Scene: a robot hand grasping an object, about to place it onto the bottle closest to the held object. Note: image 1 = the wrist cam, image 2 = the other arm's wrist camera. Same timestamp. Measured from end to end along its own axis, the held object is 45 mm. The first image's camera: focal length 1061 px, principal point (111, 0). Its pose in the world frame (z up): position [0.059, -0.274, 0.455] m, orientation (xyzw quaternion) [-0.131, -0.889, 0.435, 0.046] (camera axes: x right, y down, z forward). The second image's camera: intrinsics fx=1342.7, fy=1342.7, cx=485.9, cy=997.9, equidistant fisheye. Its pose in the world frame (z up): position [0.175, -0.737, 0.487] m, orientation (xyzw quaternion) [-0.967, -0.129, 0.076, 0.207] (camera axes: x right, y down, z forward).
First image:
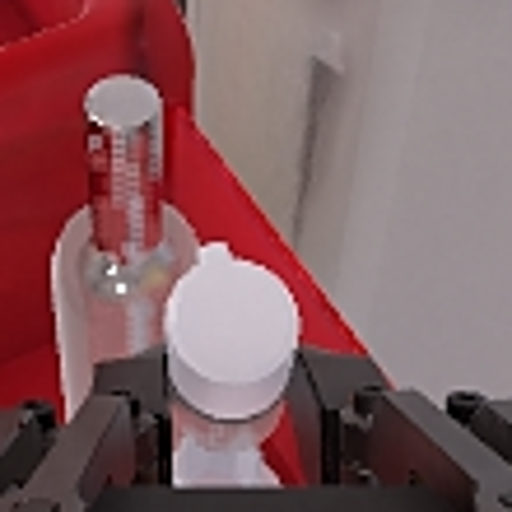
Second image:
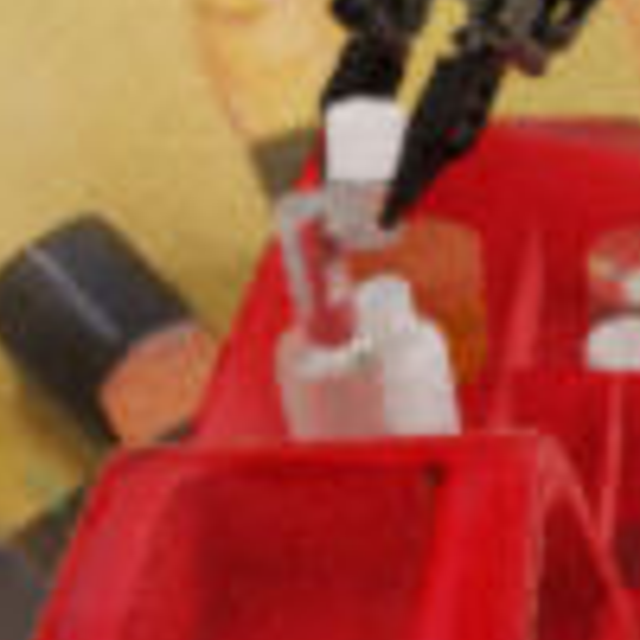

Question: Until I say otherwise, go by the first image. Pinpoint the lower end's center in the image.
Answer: (224, 392)

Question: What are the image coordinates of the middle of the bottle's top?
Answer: (218, 463)

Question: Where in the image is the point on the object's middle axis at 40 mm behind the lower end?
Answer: (231, 327)

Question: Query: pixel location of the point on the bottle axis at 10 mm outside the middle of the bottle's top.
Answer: (220, 440)

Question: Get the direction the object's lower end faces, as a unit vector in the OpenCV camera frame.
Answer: [0.06, 0.59, 0.80]

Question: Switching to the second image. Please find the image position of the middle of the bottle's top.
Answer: (379, 293)

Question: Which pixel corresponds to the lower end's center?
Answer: (362, 236)

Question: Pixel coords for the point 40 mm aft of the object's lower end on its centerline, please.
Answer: (366, 122)

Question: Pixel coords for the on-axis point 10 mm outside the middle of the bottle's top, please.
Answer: (375, 269)

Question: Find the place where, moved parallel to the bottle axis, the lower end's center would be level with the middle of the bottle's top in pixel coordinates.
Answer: (374, 296)

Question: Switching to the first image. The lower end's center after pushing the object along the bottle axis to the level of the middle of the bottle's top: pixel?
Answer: (221, 454)

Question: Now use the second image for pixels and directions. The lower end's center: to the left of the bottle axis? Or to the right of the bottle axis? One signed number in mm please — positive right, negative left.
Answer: -2.0

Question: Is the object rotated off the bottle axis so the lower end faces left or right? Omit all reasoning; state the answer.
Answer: Left

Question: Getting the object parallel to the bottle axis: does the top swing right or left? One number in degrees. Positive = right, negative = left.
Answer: -11

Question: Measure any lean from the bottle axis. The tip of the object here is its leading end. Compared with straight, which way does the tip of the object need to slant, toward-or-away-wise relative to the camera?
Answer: Away from the camera

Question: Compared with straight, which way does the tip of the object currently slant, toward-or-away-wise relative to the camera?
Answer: Toward the camera
